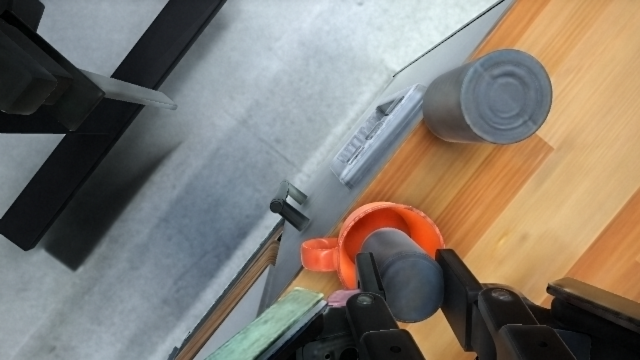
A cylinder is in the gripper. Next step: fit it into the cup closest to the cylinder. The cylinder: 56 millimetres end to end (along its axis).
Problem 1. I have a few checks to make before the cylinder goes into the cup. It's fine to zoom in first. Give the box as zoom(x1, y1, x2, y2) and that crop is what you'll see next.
zoom(270, 130, 470, 330)
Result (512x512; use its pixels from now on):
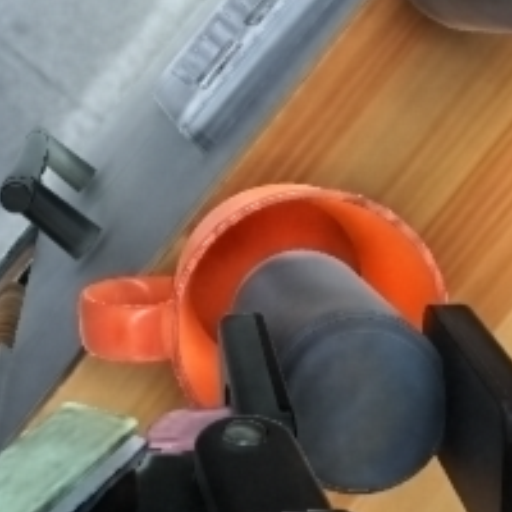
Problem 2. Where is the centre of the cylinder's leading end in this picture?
(300, 320)
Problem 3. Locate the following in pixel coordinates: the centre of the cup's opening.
(310, 328)
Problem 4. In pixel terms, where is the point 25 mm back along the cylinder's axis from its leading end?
(324, 354)
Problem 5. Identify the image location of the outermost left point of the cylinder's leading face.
(228, 320)
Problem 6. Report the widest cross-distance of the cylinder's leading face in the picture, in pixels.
144
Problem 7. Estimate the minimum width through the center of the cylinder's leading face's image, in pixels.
141
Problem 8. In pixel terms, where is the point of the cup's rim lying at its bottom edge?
(308, 457)
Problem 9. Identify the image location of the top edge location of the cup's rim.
(313, 197)
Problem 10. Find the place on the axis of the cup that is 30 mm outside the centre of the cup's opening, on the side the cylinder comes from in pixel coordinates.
(347, 379)
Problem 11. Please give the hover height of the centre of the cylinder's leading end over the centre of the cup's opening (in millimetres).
9.3
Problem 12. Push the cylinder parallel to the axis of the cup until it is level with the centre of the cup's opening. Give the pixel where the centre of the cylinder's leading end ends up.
(291, 307)
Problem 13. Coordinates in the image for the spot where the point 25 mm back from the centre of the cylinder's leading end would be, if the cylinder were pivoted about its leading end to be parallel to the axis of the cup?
(331, 362)
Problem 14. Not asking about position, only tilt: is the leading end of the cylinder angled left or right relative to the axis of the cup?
Right
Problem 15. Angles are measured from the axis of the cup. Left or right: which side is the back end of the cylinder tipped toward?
Left
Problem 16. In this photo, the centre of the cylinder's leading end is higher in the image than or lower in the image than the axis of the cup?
Higher
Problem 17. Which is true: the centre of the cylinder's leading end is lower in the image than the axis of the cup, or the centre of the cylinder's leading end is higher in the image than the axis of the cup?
Higher
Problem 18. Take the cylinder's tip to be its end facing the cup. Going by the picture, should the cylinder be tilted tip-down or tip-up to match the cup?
tip-up
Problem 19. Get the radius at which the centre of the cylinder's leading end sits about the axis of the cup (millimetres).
6.1
